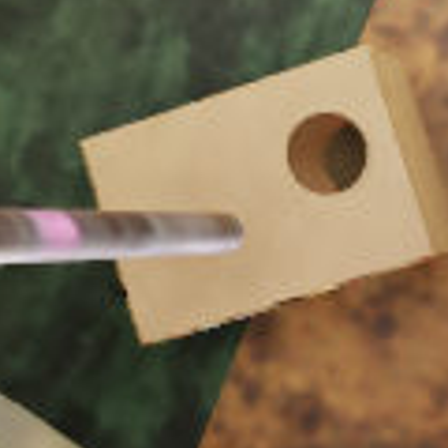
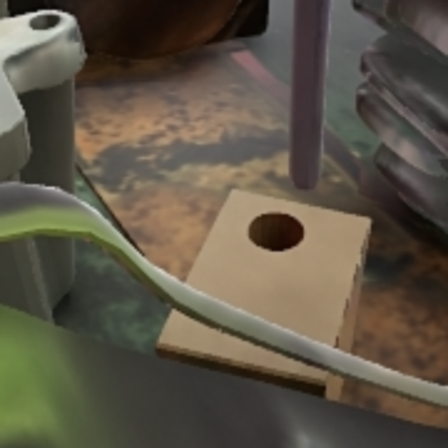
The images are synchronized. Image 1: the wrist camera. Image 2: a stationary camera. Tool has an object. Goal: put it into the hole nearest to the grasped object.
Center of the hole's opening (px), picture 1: (326, 153)
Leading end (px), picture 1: (227, 232)
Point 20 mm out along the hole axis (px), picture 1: (301, 149)
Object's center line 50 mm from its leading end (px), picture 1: (80, 235)
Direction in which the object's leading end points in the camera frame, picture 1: [0.34, 0.07, 0.94]
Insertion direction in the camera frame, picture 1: [0.25, 0.06, 0.97]
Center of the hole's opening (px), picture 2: (276, 231)
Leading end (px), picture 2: (304, 180)
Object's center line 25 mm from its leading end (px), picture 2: (309, 48)
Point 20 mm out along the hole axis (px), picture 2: (281, 145)
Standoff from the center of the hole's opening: 22.7 mm
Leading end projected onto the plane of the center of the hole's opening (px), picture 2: (296, 280)
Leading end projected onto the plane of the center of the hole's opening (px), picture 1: (261, 230)

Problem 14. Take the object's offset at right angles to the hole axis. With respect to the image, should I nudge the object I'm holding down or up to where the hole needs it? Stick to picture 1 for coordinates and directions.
up

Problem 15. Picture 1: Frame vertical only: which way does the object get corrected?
Toward the top

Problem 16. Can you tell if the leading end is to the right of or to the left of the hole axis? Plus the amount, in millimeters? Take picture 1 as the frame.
Left, 9.0 mm

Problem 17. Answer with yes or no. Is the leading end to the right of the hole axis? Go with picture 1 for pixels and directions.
No
